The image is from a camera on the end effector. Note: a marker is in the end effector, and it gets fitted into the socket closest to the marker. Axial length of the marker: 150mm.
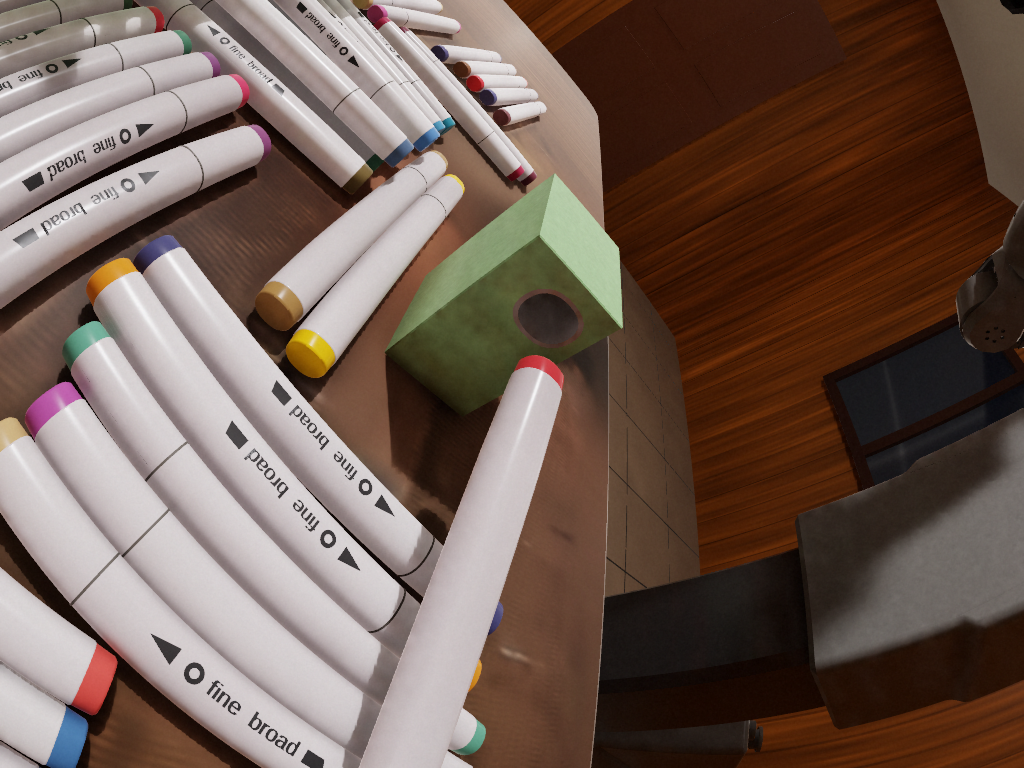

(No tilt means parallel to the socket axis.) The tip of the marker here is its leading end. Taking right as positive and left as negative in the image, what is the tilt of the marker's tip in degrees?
7°

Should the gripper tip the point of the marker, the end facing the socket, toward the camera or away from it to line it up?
Away from it

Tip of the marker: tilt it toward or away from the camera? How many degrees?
Away, 10°

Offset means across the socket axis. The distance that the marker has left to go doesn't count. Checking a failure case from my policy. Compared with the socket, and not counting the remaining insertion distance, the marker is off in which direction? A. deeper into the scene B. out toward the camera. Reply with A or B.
A

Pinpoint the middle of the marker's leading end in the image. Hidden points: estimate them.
(541, 370)

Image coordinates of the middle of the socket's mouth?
(548, 319)

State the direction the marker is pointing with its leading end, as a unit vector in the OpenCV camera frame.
[0.29, -0.77, 0.57]

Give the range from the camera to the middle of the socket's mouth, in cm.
15.3 cm

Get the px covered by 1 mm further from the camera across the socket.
2.6

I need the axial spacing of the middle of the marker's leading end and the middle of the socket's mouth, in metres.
0.018 m

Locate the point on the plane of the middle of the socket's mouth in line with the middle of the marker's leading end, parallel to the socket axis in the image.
(547, 331)
